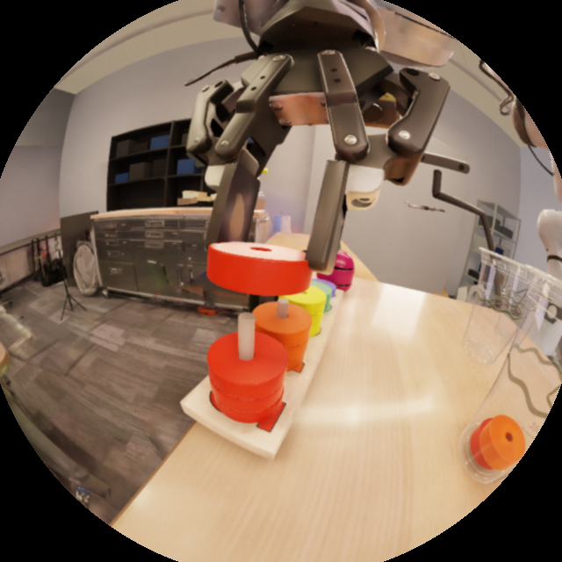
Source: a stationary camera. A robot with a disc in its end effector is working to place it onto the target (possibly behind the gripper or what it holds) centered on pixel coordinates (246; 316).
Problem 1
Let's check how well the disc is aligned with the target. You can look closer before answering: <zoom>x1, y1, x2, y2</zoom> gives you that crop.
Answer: <zoom>170, 220, 340, 390</zoom>
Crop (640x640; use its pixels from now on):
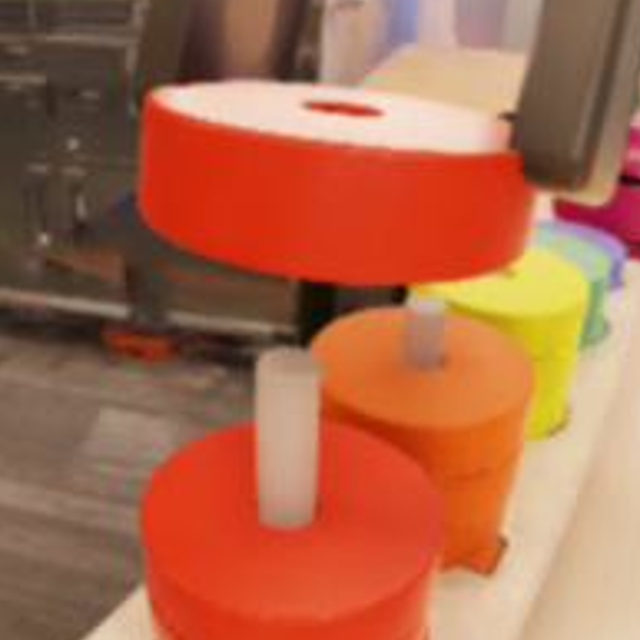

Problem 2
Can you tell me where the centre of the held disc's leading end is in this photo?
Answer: (333, 216)

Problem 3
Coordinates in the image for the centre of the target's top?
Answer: (288, 361)

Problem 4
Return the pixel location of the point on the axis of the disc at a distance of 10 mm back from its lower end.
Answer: (345, 111)

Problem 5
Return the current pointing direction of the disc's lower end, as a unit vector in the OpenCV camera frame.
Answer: [-0.14, 0.95, 0.27]

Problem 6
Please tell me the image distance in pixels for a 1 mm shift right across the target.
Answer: 9.5

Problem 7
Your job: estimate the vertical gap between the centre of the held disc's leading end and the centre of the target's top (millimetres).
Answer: 17.1 mm

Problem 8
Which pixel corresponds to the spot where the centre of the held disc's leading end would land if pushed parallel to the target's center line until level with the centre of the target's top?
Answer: (324, 370)

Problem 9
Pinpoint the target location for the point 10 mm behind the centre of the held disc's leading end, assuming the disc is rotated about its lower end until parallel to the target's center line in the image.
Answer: (340, 112)

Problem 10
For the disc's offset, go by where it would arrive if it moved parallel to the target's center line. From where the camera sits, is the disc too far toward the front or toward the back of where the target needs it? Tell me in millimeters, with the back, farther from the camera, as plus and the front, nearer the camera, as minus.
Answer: -1.5 mm

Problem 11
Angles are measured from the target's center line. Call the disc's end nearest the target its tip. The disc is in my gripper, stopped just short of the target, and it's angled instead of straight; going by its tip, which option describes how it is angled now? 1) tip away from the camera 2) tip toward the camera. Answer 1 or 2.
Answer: 2

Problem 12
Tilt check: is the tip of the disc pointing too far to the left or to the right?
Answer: left

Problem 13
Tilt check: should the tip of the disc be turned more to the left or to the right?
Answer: right

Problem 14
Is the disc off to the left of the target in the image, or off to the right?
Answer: It's off to the right.
